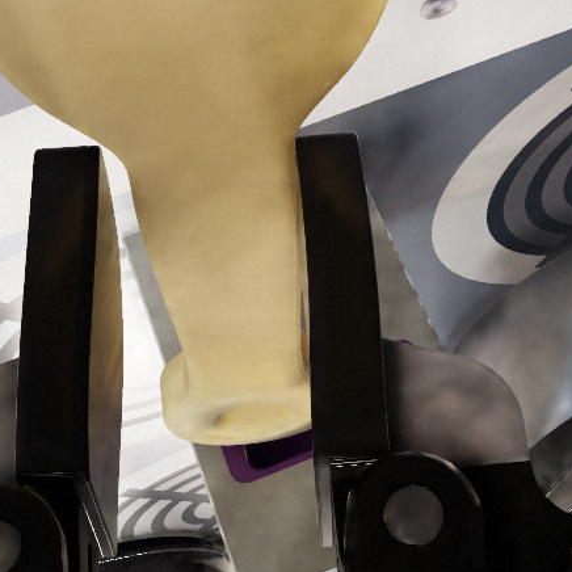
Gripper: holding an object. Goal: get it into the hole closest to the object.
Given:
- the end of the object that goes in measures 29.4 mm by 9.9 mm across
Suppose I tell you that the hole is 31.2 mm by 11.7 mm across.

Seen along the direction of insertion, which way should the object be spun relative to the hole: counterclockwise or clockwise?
It should be spun counterclockwise.
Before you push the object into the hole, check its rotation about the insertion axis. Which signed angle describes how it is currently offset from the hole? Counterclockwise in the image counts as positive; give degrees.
-12°
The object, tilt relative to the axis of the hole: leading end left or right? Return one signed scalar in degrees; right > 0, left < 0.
-4
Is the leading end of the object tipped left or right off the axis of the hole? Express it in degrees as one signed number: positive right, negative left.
-4
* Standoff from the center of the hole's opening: 1.8 mm
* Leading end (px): x=255, y=418
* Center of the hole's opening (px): x=324, y=409
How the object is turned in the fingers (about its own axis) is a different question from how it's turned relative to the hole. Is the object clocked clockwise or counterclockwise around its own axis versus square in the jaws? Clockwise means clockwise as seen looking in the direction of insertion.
Counterclockwise
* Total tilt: 4°
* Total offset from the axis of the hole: 12.0 mm
